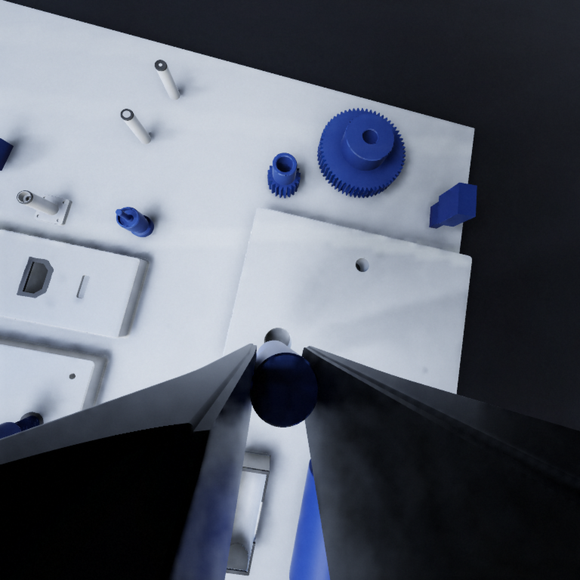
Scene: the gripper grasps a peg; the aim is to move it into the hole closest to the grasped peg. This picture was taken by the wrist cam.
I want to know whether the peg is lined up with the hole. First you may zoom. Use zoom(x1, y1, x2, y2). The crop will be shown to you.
zoom(170, 300, 340, 470)
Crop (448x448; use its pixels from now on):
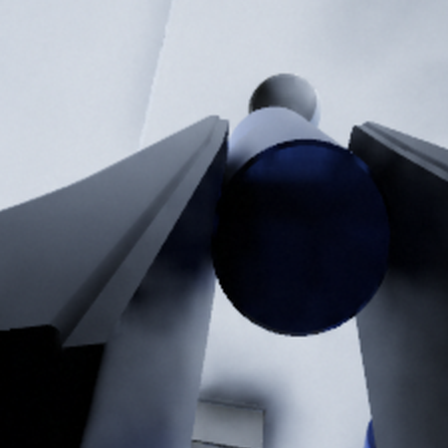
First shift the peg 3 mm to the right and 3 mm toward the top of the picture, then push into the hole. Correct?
No. Swing the peg's tail end 3 degrees to the left and 5 degrees toward the bottom of the picture, pivoting on its leading end. Then make that move, and slide it straight in.
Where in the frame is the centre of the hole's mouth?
(285, 110)
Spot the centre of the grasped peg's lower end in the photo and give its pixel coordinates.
(272, 153)
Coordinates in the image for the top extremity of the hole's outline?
(285, 73)
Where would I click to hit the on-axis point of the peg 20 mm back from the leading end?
(281, 174)
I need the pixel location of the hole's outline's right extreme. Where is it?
(321, 109)
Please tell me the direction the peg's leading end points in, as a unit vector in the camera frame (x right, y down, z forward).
[-0.13, 0.18, 0.97]
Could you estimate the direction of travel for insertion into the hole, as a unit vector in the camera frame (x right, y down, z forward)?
[-0.08, 0.09, 0.99]
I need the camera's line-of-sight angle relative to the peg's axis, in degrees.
9
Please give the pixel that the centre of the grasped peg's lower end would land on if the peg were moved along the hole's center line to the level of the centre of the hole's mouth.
(273, 121)
